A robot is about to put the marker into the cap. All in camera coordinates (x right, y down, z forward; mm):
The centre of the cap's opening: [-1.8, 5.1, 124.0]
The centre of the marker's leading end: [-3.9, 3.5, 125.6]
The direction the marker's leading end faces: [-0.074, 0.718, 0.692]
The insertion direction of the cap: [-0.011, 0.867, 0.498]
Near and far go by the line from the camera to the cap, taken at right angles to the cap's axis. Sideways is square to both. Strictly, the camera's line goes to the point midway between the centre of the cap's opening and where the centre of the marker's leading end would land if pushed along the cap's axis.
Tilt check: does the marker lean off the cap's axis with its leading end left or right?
left
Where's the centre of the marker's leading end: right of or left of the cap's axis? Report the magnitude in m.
left, 0.0020 m
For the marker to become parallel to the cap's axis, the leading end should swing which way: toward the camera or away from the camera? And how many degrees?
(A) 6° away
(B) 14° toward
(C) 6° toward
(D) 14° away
B
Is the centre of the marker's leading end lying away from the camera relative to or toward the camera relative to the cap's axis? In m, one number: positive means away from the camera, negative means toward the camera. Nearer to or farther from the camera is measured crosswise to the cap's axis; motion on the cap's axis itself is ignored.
0.0023
